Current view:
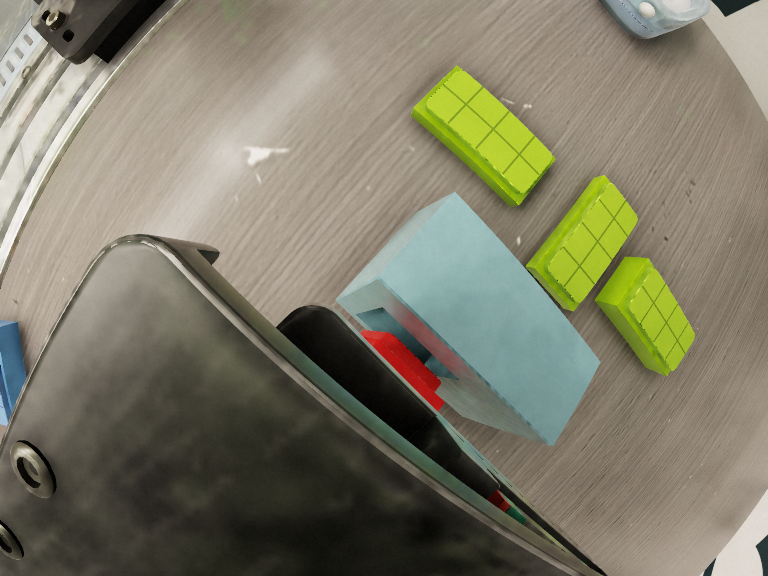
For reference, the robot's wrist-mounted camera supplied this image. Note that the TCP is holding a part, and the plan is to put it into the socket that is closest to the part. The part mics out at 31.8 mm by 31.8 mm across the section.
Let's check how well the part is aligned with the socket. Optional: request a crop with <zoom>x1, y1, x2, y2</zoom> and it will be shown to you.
<zoom>350, 260, 520, 430</zoom>
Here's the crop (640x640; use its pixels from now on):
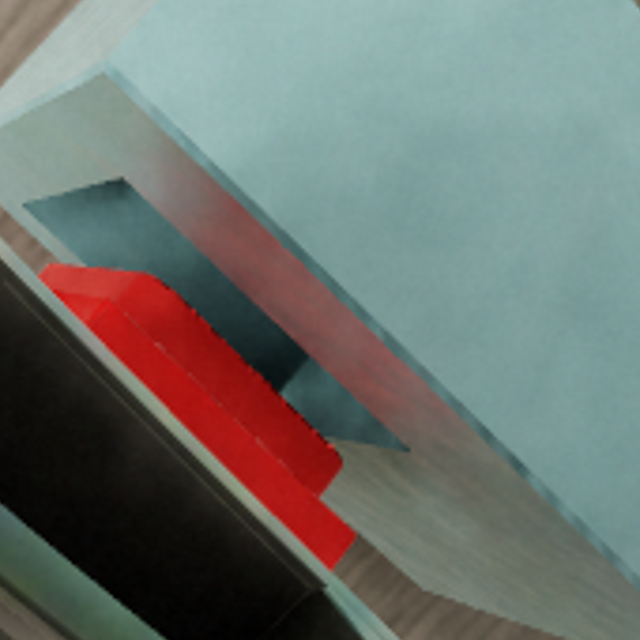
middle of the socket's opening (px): [199, 319]
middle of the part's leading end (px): [192, 359]
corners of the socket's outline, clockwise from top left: [20, 204], [122, 177], [414, 453], [256, 422]
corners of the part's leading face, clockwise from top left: [42, 258], [158, 269], [359, 468], [218, 428]
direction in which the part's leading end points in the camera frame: [0.62, -0.71, 0.33]
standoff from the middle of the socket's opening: 2.9 mm
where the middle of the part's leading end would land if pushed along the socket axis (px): [211, 335]
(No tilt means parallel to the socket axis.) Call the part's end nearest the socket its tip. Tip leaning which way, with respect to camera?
Away from the camera.
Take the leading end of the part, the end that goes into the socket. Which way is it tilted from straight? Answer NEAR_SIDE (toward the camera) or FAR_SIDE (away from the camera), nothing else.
FAR_SIDE
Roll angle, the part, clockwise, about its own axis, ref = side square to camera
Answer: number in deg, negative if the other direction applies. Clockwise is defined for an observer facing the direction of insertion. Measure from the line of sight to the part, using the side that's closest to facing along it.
24
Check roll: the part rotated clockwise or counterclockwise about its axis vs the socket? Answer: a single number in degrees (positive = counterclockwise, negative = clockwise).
-7
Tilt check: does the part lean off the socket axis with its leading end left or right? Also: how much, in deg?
left, 1°
